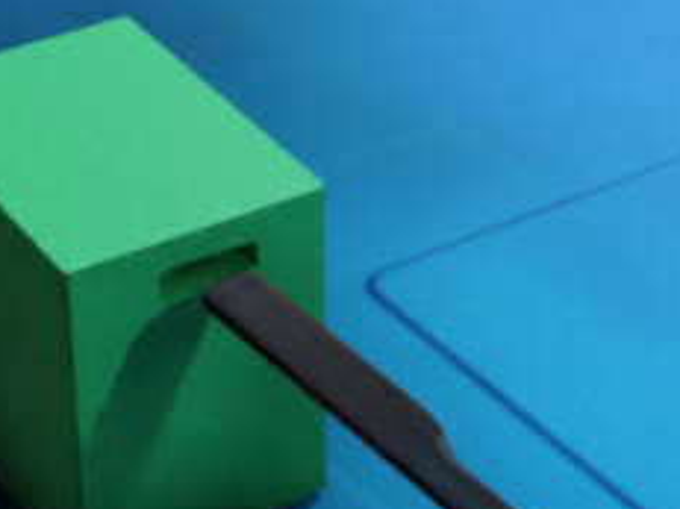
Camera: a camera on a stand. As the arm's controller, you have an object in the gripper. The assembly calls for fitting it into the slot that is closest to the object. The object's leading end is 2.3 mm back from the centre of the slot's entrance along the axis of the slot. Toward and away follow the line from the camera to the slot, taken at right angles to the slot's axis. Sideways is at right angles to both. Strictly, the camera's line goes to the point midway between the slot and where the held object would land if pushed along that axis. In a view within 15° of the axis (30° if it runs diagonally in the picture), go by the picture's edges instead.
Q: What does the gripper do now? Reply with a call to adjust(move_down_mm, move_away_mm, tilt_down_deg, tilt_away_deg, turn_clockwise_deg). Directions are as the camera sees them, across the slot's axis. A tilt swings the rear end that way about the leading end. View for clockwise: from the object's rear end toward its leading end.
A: adjust(0.1, 0.4, 1, -10, -11)

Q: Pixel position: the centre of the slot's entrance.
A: [208, 269]

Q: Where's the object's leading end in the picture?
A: [221, 279]

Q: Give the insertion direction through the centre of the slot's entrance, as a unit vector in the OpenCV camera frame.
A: [-0.55, -0.42, 0.72]

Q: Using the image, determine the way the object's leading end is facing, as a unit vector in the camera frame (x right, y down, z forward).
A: [-0.64, -0.49, 0.59]

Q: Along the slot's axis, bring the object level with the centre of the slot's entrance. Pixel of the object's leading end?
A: [207, 266]
